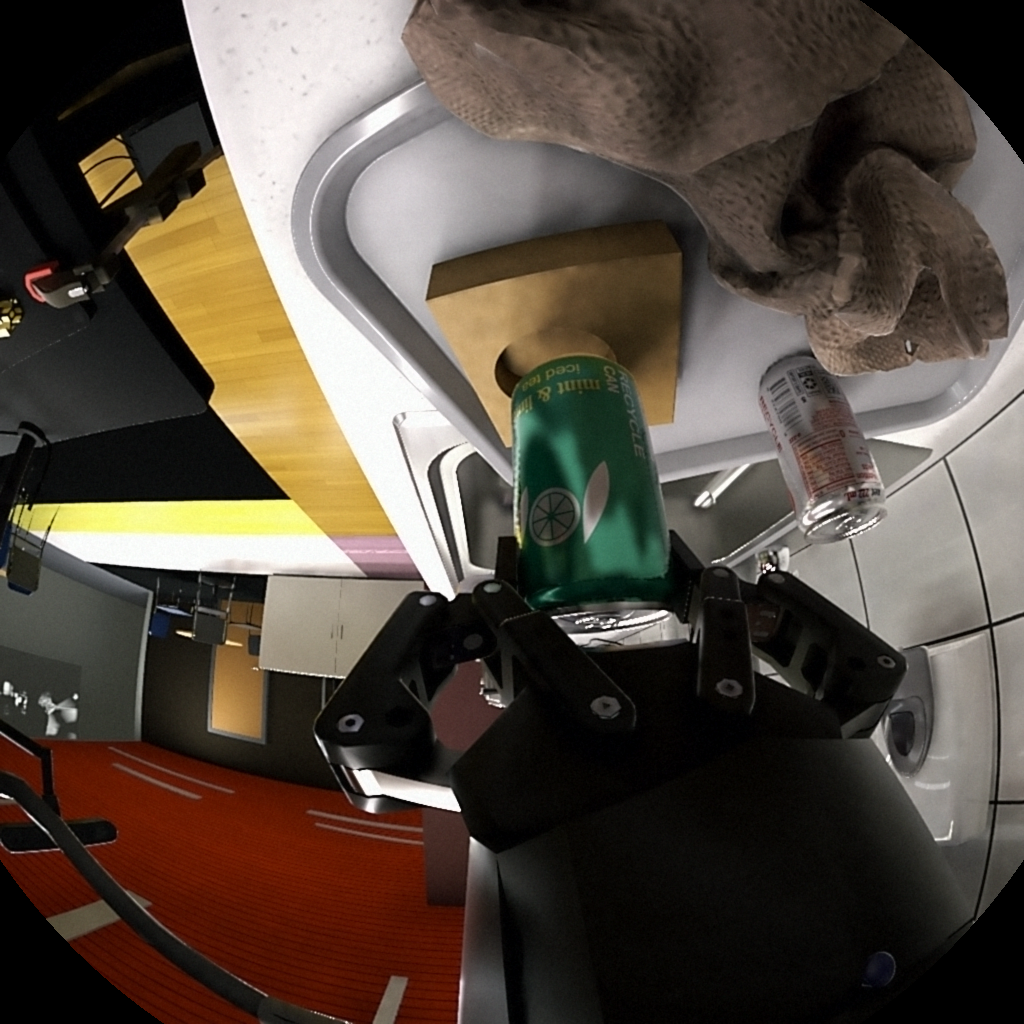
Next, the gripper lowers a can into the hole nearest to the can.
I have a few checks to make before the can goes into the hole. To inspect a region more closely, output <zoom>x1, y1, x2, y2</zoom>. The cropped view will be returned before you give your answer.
<zoom>250, 260, 720, 730</zoom>
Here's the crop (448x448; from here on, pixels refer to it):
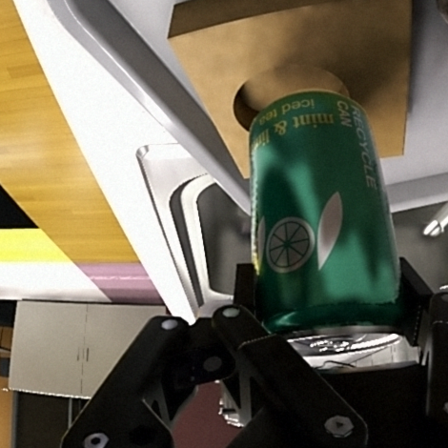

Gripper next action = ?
Move the can 7.4 mm left and 4.9 mm away from the camera. Then push it straight in.

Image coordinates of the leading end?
[308, 121]

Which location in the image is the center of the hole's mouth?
[291, 107]

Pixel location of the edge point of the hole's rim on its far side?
[296, 142]

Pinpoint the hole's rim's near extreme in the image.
[285, 64]

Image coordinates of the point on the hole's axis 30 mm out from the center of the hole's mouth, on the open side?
[296, 155]

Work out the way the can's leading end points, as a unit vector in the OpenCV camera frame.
[-0.03, -0.92, 0.40]

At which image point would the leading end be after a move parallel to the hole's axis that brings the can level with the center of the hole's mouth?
[305, 99]

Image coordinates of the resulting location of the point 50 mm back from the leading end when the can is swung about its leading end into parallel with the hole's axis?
[319, 214]

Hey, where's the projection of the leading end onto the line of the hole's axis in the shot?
[294, 128]

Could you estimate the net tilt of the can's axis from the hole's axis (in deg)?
0°
